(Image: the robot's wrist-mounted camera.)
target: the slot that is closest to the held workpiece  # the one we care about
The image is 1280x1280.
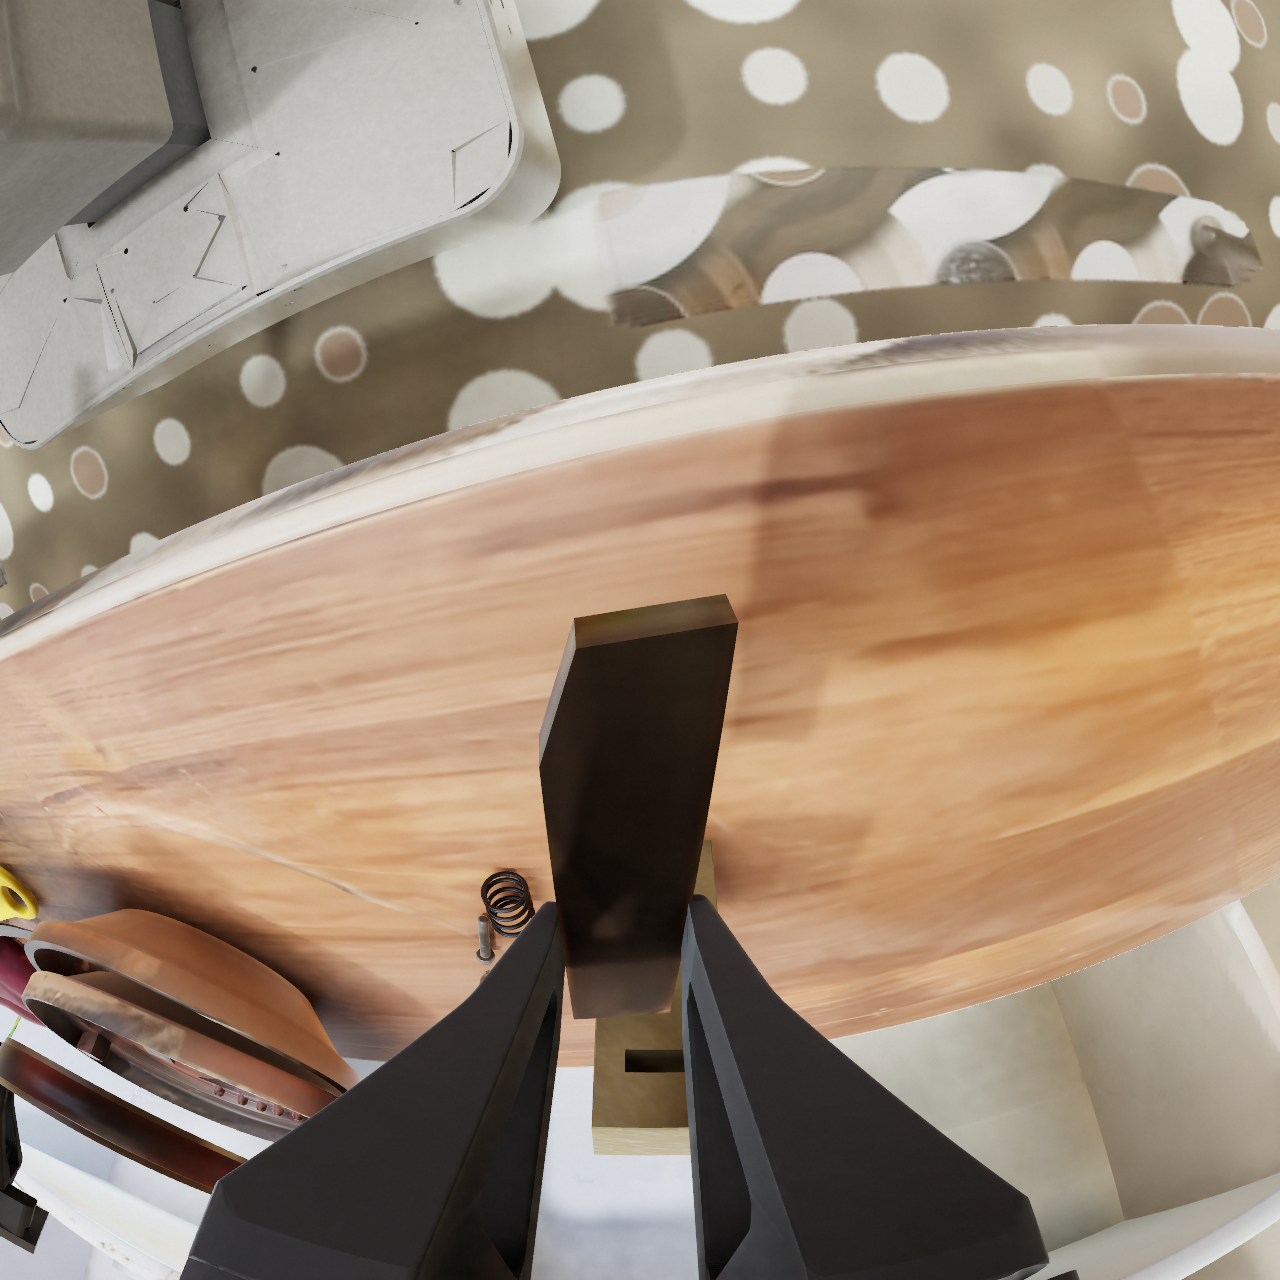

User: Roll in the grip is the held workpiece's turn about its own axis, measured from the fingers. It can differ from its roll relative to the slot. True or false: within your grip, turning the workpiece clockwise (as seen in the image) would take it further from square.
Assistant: False

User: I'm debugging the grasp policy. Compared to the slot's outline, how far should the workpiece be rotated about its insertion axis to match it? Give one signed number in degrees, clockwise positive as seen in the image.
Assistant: 7°

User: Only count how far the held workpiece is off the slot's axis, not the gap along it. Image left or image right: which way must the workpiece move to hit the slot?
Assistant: Image right
